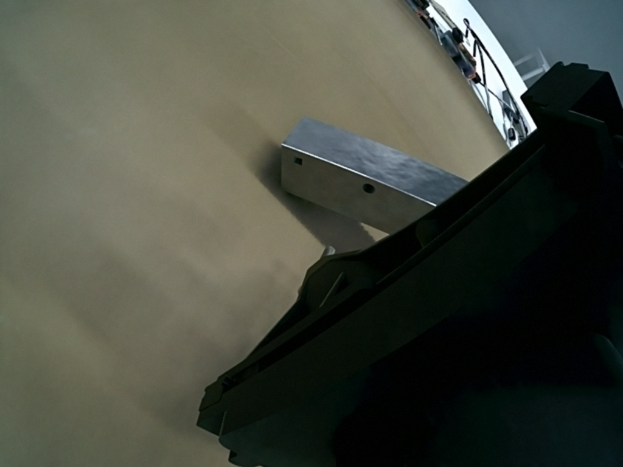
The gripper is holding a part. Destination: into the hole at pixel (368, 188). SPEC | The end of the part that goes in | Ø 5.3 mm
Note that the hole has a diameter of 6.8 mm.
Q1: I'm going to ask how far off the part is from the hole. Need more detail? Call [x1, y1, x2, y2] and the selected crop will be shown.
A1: [290, 170, 390, 270]
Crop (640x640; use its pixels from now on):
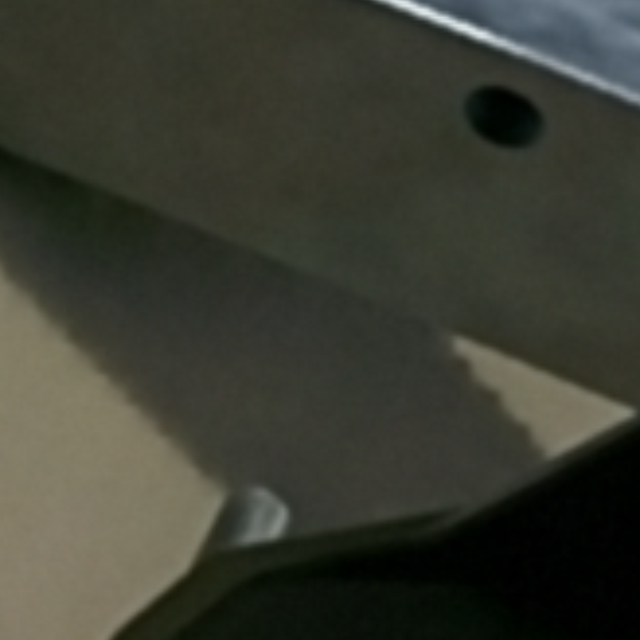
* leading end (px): (261, 502)
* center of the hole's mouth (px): (503, 117)
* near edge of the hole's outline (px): (516, 91)
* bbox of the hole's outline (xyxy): [462, 86, 545, 148]
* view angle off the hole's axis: 49°
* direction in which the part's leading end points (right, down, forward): [0.43, -0.75, 0.50]
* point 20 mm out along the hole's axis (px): (419, 304)
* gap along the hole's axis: 31.8 mm
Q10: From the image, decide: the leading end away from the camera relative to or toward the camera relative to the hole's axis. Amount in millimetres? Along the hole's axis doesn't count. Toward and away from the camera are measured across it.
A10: 16.0 mm away
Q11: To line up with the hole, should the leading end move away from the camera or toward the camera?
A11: toward
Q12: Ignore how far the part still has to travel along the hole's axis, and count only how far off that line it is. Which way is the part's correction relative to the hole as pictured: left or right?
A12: Right
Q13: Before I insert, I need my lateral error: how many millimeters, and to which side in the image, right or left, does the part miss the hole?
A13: 4.4 mm, left
